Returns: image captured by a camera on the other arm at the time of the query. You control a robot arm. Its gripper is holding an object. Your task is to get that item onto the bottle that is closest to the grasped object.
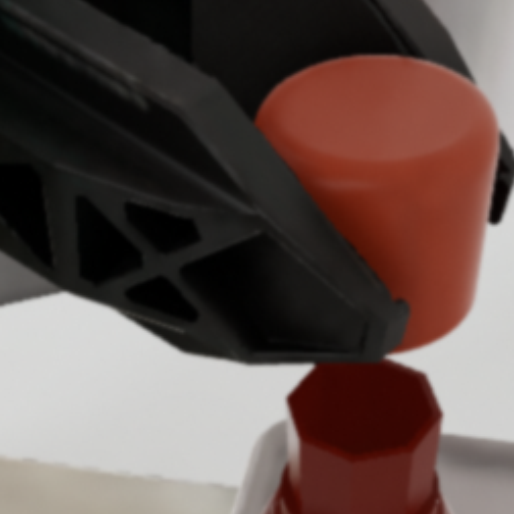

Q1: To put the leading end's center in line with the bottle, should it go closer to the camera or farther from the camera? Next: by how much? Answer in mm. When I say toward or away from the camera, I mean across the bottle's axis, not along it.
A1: 3.1 mm closer

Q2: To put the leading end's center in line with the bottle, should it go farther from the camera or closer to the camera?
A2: Closer

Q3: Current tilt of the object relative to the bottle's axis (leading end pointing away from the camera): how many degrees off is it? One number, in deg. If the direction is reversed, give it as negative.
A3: -1
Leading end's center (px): x=368, y=288
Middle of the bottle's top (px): x=364, y=406
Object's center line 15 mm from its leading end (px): x=374, y=161
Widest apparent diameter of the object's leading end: 213 px
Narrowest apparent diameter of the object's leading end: 130 px
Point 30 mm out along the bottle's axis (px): x=375, y=186
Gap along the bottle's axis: 16.0 mm
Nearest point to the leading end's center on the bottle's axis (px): x=370, y=302
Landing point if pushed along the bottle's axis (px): x=363, y=393
